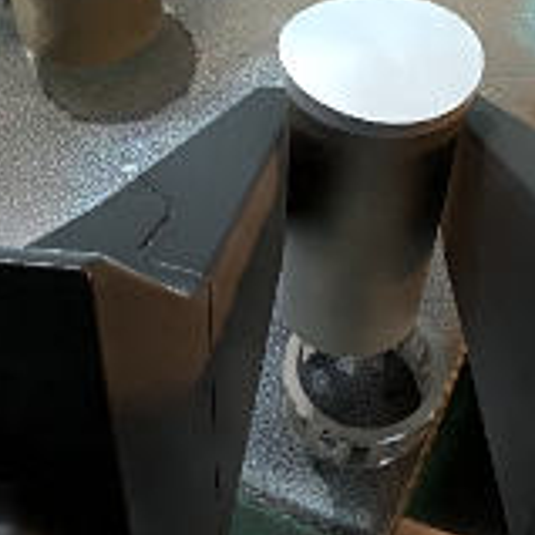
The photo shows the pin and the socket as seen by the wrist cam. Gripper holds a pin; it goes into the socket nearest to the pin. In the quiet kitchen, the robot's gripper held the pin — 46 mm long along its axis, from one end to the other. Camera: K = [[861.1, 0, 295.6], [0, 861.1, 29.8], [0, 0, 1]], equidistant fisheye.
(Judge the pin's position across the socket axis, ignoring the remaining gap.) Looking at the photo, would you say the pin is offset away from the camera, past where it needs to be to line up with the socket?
Yes
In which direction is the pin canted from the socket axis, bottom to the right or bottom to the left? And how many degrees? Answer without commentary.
Right, 2 degrees
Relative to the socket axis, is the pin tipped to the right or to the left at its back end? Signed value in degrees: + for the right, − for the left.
-2
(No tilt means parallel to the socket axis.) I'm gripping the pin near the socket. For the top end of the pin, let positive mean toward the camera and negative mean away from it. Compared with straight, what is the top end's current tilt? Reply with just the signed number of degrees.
-7
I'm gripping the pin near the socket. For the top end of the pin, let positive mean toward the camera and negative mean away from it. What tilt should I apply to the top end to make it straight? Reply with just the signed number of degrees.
7
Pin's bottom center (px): (349, 300)
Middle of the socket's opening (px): (366, 365)
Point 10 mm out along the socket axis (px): (374, 336)
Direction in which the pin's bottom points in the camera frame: [-0.03, 0.79, 0.61]
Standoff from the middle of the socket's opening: 9 mm
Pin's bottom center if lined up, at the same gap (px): (372, 340)
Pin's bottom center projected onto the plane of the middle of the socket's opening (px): (344, 327)
